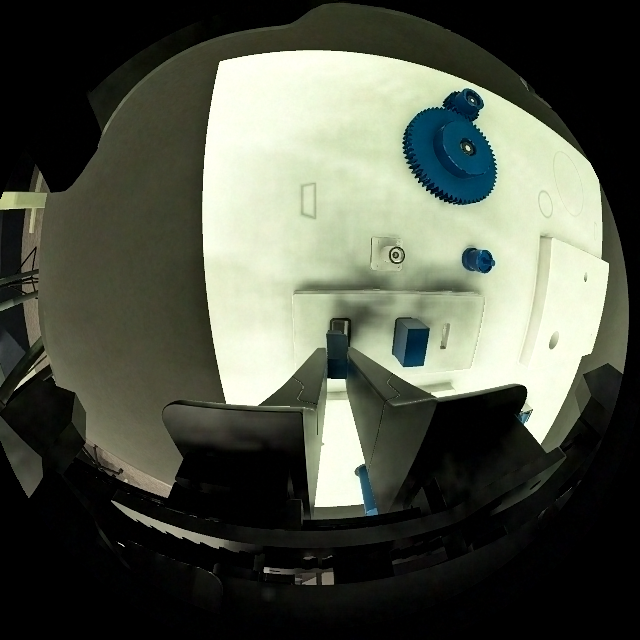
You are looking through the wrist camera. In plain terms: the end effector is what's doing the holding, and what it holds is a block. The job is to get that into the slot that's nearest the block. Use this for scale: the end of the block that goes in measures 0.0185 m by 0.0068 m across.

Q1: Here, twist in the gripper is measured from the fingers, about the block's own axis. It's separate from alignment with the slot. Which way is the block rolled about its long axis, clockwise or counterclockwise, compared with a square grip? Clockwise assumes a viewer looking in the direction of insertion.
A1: clockwise

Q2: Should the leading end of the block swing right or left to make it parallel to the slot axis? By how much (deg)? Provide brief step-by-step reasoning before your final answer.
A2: Leading end at (332, 346)
20 mm back along its center line: (336, 363)
If it were straight, that would be at (336, 364)
The difference has a component of 0.4 px right
At about 2.22 px/mm, that's 0.4 / 2.22 = 0.2 mm
Its rear end leans asin(0.2 / 20) = 1° that way, so its leading end points left
So: 1° right

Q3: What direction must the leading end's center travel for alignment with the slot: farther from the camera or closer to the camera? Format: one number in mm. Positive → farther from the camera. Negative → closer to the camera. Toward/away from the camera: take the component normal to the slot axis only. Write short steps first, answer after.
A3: Leading end at (332, 346), slot at (340, 338)
Gap along the axis ≈ 2.1 mm
Pushed straight in, it lands at (332, 345)
Its miss has a component of 4.3 px farther from the camera
Scale that way ≈ 1.71 px/mm
Offset = 4.3 / 1.71 = 2.5 mm
So: -2.5
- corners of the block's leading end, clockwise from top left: (327, 329), (340, 330), (338, 362), (325, 362)
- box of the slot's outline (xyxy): [332, 321, 347, 355]
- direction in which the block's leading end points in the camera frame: [-0.03, -0.28, 0.96]
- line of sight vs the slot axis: 23°
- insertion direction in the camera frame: [-0.03, -0.30, 0.95]
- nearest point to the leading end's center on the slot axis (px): (340, 340)
